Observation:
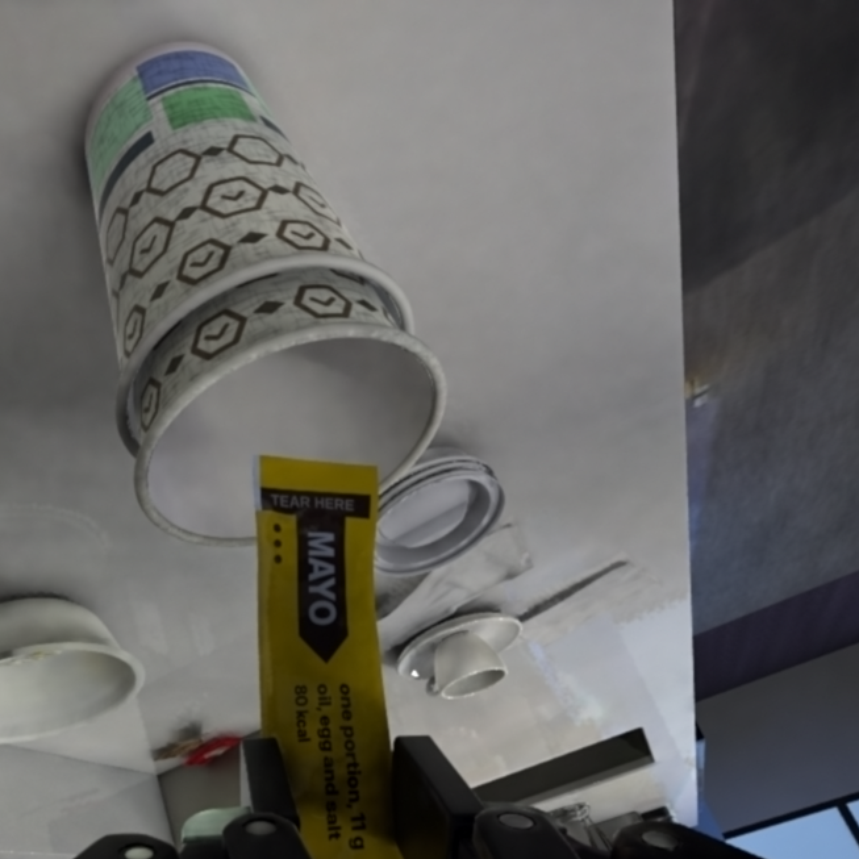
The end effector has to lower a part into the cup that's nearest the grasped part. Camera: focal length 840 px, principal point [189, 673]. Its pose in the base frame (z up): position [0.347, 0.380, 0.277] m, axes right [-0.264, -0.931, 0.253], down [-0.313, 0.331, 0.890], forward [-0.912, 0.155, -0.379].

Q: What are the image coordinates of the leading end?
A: [315, 459]
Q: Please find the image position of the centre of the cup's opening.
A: [290, 455]
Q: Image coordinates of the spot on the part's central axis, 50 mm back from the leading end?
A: [327, 660]
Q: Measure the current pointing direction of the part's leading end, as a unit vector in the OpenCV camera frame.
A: [0.00, -0.95, 0.32]
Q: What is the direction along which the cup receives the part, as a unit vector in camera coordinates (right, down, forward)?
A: [-0.25, -0.89, 0.38]
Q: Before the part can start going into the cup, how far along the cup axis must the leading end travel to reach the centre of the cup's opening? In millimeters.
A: 25.7 mm
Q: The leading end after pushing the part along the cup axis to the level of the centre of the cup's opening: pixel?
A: [282, 376]
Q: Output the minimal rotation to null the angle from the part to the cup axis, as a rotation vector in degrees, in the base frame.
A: [15, 0, 0]
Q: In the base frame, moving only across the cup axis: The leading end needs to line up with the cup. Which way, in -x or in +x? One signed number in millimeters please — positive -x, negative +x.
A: 33.0
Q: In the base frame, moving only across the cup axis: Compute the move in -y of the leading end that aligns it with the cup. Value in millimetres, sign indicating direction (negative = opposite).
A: -3.4
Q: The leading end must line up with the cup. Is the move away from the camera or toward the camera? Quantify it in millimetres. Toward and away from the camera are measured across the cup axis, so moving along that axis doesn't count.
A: Away, 32.7 mm
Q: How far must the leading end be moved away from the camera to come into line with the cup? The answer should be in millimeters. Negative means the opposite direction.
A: 32.7
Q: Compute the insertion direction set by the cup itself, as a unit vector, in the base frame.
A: [0.00, 0.00, -1.00]
